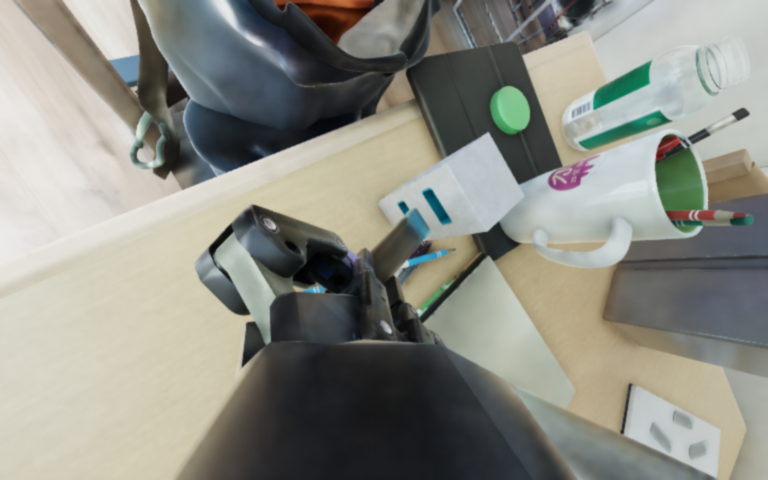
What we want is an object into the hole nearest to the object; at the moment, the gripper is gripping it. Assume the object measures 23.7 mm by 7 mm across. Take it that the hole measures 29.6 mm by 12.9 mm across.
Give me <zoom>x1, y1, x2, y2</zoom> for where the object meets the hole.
<zoom>330, 180, 460, 310</zoom>
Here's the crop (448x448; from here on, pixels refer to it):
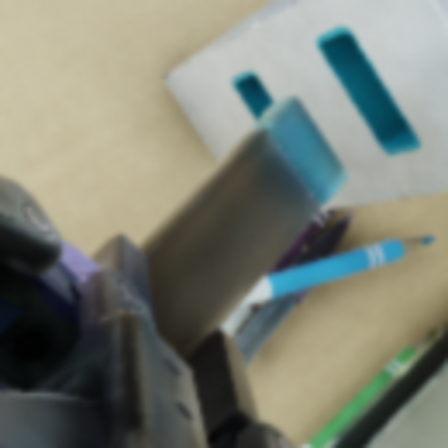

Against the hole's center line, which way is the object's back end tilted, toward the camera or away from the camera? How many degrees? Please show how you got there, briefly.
If it were straight, the object would be seen about 60° from end-on
It's seen about 60° from end-on
Its back end leans 60 - 60 = 0°
Final answer: 0 deg

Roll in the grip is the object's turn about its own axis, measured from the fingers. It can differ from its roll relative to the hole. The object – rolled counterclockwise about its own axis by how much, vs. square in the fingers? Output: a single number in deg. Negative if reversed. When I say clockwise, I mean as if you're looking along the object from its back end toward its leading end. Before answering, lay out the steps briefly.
Across its leading end, its midline runs from (288,93) to (343,176)
Square in the fingers, that would run from (281,95) to (350,175)
So it's rolled about 12° clockwise
Final answer: -12

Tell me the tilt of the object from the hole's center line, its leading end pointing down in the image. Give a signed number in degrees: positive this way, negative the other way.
-8

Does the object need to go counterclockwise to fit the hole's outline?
Yes

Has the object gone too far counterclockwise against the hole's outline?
No

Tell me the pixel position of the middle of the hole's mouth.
(367,92)

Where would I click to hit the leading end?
(316,135)

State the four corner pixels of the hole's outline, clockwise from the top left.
(317,44), (348,29), (419,142), (385,150)

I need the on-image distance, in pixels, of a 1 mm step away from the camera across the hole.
2.6

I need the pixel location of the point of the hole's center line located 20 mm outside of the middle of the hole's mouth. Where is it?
(306,141)

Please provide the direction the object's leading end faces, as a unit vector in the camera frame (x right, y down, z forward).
[0.64, -0.68, 0.37]

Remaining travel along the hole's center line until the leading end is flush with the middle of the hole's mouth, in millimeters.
16.9 mm

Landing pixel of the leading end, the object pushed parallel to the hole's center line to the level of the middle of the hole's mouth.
(367,94)

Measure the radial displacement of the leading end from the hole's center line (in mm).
0.7 mm
